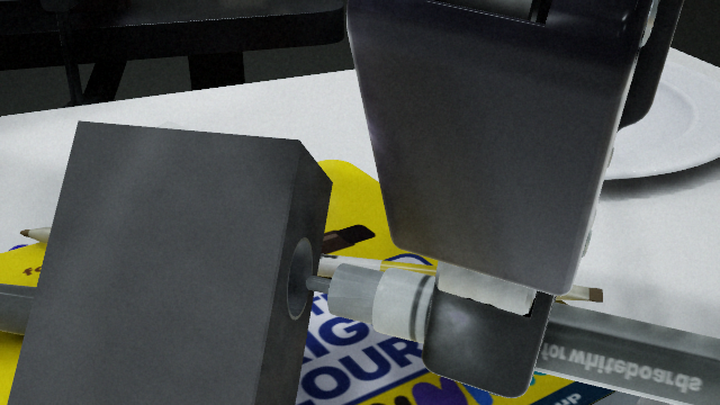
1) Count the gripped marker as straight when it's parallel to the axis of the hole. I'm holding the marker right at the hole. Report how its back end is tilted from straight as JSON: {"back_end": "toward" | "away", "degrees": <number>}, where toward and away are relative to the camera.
{"back_end": "toward", "degrees": 6}
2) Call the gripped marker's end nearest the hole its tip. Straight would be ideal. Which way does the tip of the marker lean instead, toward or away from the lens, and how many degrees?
Away from the lens, 6°
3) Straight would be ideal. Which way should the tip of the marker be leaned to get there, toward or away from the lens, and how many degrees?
Toward the lens, 6°
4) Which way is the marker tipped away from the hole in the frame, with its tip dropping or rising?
rising
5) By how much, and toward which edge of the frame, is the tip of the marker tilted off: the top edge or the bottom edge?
5° toward the top edge
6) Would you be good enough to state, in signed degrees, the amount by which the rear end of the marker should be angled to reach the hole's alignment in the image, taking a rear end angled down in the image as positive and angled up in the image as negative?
-5°
